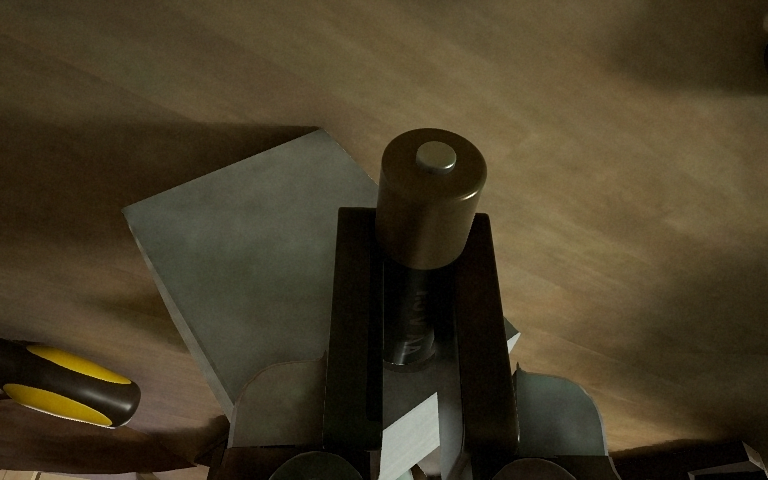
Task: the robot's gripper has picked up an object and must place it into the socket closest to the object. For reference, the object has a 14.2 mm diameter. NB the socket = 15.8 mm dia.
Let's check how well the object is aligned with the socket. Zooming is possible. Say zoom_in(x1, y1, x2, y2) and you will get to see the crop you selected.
zoom_in(190, 140, 530, 480)
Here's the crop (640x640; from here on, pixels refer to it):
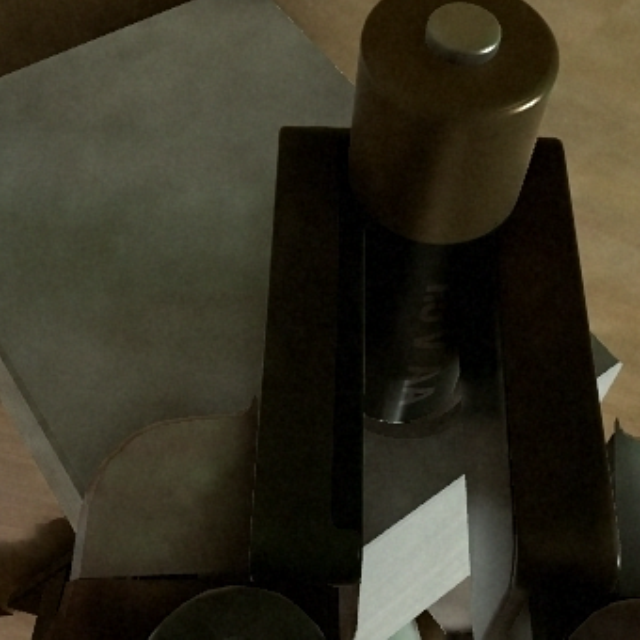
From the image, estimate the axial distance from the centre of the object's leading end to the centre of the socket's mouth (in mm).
0.7
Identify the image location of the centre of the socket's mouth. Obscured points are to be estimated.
x=402, y=356
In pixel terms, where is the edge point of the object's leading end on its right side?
x=456, y=381
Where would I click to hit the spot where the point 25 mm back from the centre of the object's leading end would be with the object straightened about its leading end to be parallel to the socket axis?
x=420, y=232
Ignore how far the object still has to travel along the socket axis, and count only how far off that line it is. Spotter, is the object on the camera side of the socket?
Yes
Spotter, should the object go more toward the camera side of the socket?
No
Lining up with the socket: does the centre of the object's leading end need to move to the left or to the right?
Right
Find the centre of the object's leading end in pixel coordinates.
x=392, y=366
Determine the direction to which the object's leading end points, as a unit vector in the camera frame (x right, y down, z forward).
[-0.08, 0.61, 0.79]
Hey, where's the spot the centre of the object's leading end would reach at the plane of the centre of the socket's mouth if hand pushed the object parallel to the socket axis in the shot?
x=391, y=369
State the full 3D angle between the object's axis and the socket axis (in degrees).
0.7
